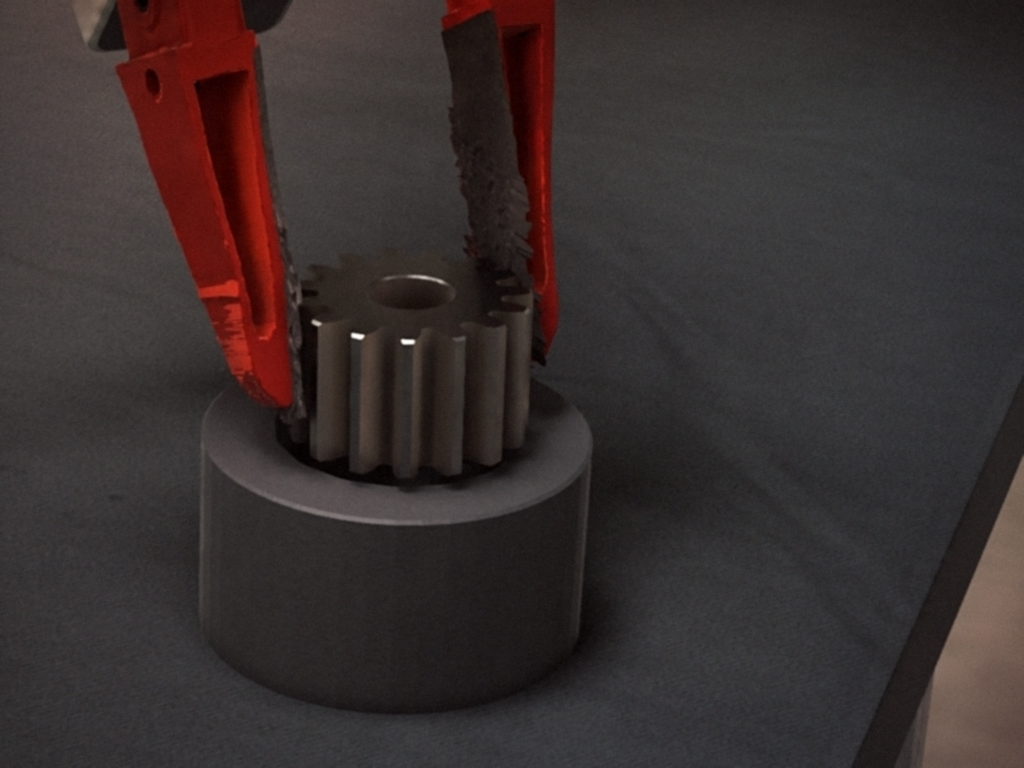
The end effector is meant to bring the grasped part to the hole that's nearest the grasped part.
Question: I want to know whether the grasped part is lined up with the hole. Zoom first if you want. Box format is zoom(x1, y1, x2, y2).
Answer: zoom(230, 150, 700, 620)
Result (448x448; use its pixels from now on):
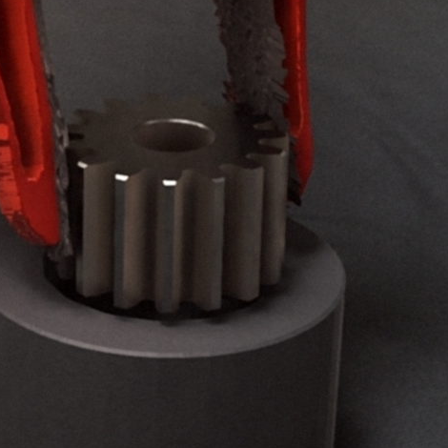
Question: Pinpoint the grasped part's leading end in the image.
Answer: (168, 264)
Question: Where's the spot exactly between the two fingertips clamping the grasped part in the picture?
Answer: (173, 234)
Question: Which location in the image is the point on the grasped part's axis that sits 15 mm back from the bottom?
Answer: (170, 189)
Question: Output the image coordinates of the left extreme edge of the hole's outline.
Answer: (41, 261)
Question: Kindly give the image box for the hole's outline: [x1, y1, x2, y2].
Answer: [42, 216, 277, 321]
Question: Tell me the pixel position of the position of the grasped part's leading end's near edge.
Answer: (166, 314)
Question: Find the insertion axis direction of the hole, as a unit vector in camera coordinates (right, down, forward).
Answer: [-0.06, 0.90, 0.43]
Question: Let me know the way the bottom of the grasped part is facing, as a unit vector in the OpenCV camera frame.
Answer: [-0.04, 0.91, 0.41]
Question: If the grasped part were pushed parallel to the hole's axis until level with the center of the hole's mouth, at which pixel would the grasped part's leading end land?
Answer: (168, 274)
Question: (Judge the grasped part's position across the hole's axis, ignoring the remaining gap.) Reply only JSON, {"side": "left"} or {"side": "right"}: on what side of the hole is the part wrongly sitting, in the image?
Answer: {"side": "right"}
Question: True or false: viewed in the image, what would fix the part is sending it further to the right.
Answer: False
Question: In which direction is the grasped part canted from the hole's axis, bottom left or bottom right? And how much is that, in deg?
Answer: 1.0° right
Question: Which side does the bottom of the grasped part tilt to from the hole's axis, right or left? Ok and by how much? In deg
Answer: 1.0° right
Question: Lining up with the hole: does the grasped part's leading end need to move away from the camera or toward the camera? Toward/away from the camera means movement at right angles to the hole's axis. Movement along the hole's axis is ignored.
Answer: away
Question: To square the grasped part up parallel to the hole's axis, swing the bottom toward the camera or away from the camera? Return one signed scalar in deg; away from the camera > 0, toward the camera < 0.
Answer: 1.4
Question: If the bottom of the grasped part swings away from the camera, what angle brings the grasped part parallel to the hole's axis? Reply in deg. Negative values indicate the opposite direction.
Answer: 1.4
